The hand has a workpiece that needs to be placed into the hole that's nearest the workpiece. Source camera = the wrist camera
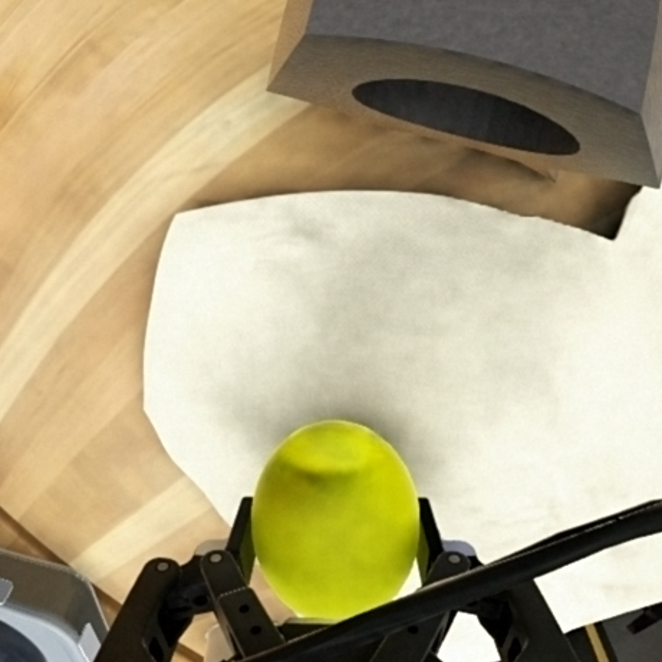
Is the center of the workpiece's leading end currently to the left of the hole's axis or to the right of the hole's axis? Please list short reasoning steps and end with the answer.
Leading end at (332, 434), hole at (466, 118)
Gap along the axis ≈ 108.4 mm
Pushed straight in, it lands at (399, 104)
Its miss has a component of 68.4 px to the left
Scale that way ≈ 3.71 px/mm
Offset = 68.4 / 3.71 = 18.4 mm
Answer: left
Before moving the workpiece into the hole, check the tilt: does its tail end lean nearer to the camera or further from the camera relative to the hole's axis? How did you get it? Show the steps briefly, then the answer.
Leading end at (332, 434)
50 mm back along its center line: (335, 527)
If it were straight, that would be at (314, 534)
The difference has a component of 10.3 px further from the camera
At about 1.65 px/mm, that's 10.3 / 1.65 = 6.2 mm
Its tail end leans asin(6.2 / 50) = 7° that way, so its leading end points nearer to the camera
Answer: further
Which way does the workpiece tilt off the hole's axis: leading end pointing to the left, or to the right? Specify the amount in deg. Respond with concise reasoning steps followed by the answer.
Leading end at (332, 434)
50 mm back along its center line: (335, 527)
If it were straight, that would be at (314, 534)
The difference has a component of 19.3 px to the right
At about 2.37 px/mm, that's 19.3 / 2.37 = 8.1 mm
Its tail end leans asin(8.1 / 50) = 9° that way, so its leading end points to the left
Answer: left, 9°
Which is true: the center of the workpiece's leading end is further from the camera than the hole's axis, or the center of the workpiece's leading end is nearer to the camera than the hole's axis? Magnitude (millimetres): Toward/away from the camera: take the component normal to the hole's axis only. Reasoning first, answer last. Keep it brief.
Leading end at (332, 434), hole at (466, 118)
Gap along the axis ≈ 108.4 mm
Pushed straight in, it lands at (399, 104)
Its miss has a component of 0.6 px further from the camera
Scale that way ≈ 0.75 px/mm
Offset = 0.6 / 0.75 = 0.8 mm
Answer: further, 0.8 mm
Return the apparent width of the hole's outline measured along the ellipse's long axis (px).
235 px
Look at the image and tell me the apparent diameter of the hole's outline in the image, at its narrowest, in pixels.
49 px
